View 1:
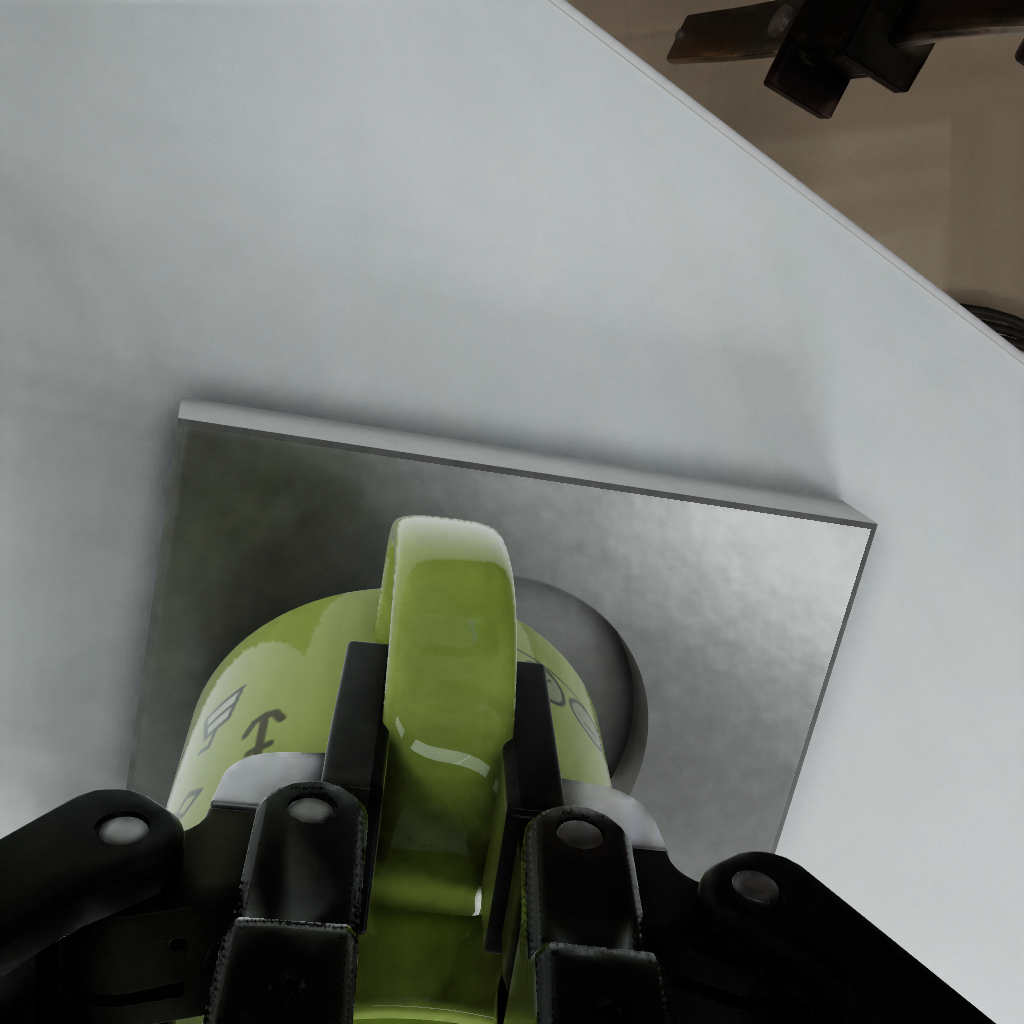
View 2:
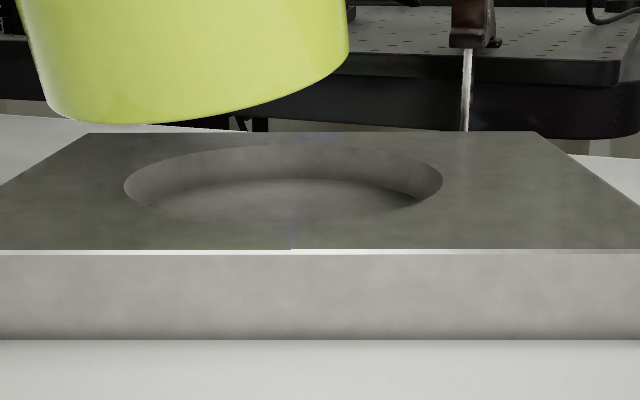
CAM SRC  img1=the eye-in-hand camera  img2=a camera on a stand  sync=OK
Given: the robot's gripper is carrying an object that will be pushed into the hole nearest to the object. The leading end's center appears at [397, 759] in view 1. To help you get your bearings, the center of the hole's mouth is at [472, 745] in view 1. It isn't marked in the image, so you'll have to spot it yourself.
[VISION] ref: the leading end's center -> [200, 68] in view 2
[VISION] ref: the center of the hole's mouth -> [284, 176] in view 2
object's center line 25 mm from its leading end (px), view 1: [393, 848]
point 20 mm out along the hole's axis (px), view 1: [489, 791]
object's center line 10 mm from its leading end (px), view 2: [193, 32]
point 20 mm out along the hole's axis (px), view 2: [283, 103]
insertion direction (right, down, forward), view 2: [0.01, 0.96, 0.27]
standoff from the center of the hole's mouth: 28 mm
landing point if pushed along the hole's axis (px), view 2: [205, 167]
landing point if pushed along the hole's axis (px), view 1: [381, 696]
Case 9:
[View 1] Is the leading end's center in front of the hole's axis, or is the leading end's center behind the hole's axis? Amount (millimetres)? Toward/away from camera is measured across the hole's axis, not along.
20 mm in front
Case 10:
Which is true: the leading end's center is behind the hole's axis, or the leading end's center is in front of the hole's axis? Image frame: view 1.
in front
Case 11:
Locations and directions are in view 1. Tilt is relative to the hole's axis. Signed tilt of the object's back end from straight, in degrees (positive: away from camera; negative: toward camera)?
+7°
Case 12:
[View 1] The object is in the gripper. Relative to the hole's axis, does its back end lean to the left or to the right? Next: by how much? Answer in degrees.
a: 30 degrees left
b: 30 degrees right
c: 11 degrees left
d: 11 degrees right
c
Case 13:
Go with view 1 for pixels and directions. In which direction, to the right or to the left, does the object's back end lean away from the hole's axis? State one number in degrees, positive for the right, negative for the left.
-11
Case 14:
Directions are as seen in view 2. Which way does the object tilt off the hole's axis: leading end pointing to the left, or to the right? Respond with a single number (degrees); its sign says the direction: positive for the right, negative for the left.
8
